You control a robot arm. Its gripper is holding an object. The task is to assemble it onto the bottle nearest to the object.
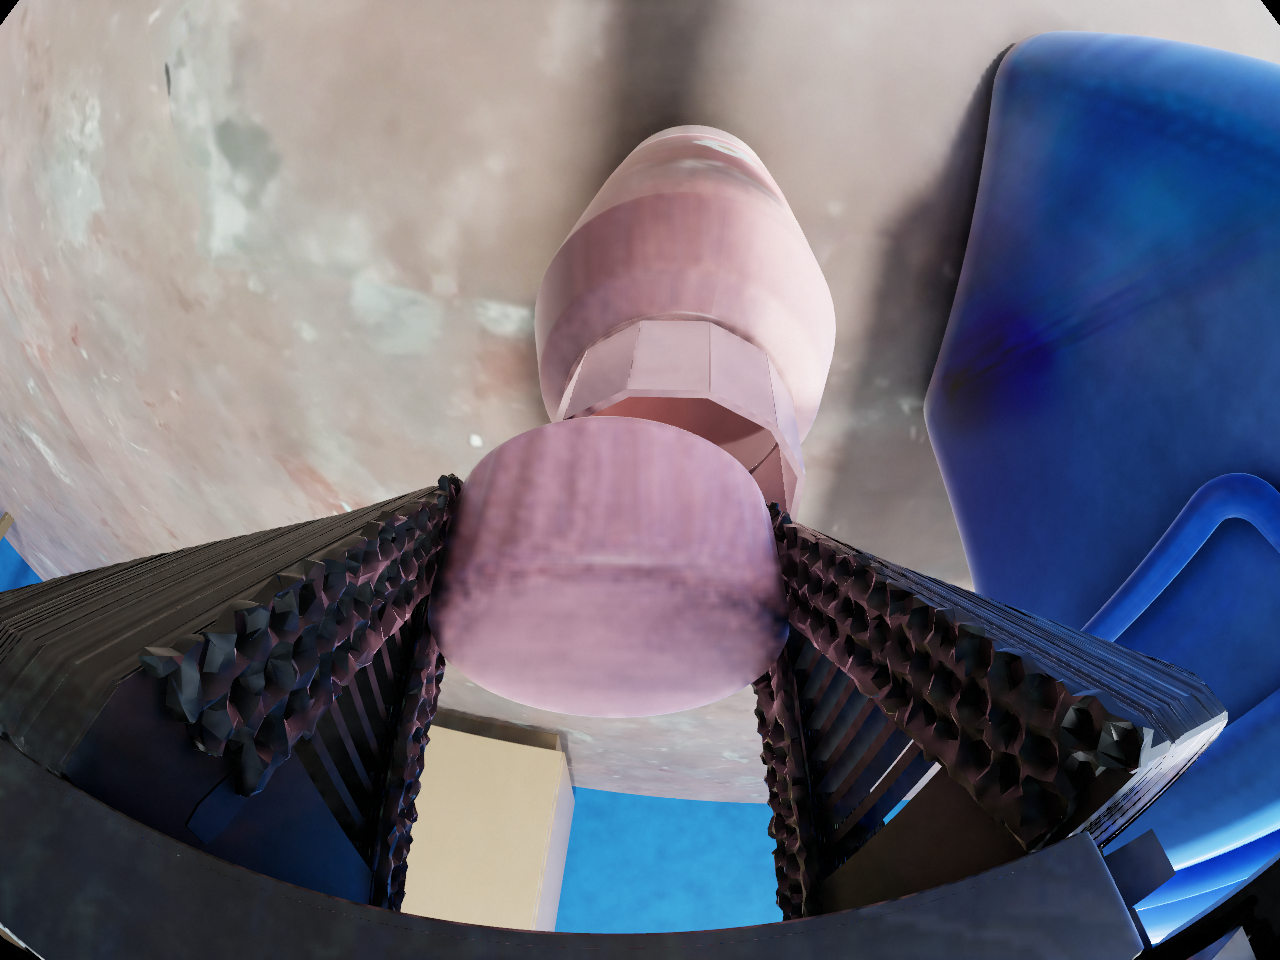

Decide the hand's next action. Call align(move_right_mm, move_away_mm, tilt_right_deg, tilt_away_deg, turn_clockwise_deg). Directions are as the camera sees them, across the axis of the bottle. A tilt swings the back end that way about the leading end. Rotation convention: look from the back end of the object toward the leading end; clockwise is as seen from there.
align(9.5, -3.1, -6, 0, 0)
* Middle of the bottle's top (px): (670, 497)
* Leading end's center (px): (611, 528)
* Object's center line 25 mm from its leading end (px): (607, 660)
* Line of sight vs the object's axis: 51°
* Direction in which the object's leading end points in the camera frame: [-0.01, -0.72, 0.70]
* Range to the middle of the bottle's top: 9.6 cm
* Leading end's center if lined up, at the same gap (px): (668, 524)
